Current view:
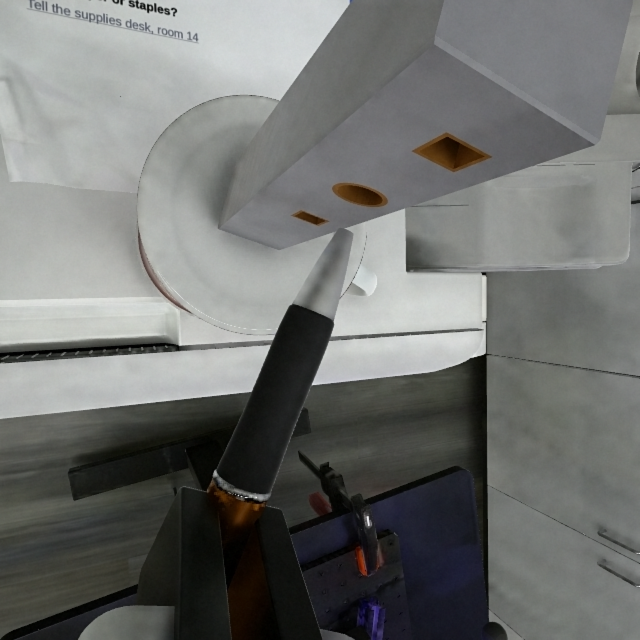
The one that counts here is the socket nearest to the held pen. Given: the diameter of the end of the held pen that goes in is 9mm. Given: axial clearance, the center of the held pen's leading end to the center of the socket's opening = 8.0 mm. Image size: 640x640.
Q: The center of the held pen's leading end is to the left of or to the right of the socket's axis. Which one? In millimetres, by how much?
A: left, 0.8 mm
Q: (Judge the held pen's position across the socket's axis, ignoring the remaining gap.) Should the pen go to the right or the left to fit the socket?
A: It should go to the right.
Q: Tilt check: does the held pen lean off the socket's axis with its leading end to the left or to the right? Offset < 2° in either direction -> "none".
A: right
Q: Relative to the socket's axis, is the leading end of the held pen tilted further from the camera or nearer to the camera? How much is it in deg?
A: 0°
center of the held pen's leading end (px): (346, 231)
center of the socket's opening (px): (359, 195)
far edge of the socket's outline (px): (357, 203)
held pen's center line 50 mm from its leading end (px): (252, 459)
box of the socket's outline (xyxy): [337, 185, 382, 205]
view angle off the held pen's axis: 75°
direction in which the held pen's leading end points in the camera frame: [0.38, -0.92, 0.06]
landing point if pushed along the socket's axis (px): (355, 195)
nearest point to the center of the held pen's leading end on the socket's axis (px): (349, 232)
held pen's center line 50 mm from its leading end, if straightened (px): (282, 469)
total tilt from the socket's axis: 7°
